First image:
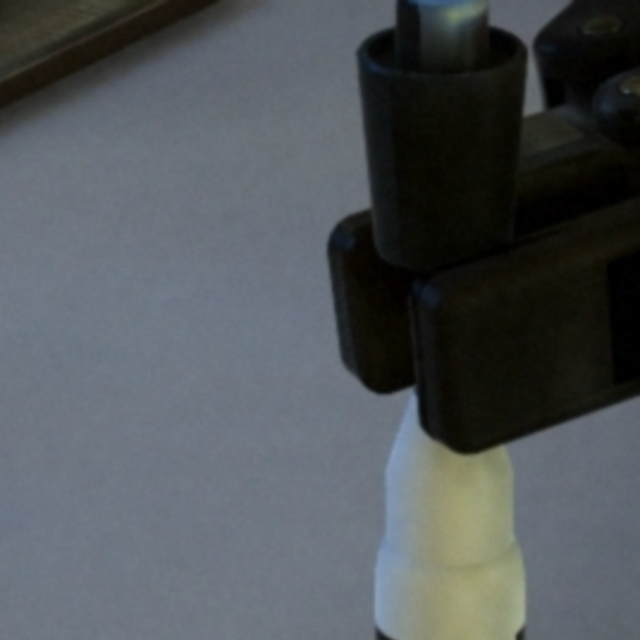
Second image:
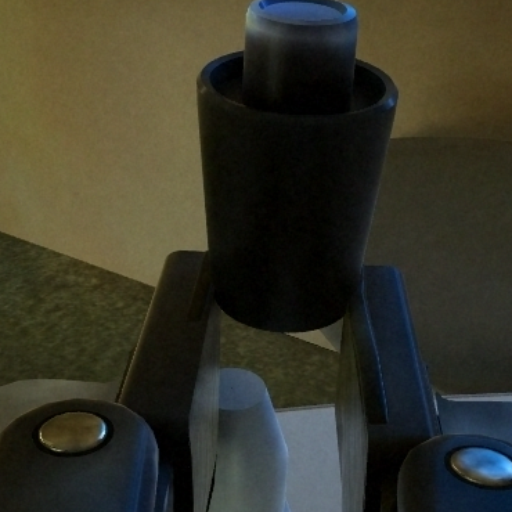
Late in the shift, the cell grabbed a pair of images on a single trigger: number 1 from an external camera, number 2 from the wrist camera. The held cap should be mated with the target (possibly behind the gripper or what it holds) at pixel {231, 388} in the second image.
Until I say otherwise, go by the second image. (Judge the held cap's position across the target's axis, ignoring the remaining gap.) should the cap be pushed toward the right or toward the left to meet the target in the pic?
toward the left

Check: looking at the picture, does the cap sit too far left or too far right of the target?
Too far right

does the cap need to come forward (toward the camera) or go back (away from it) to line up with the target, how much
back, 2.4 mm
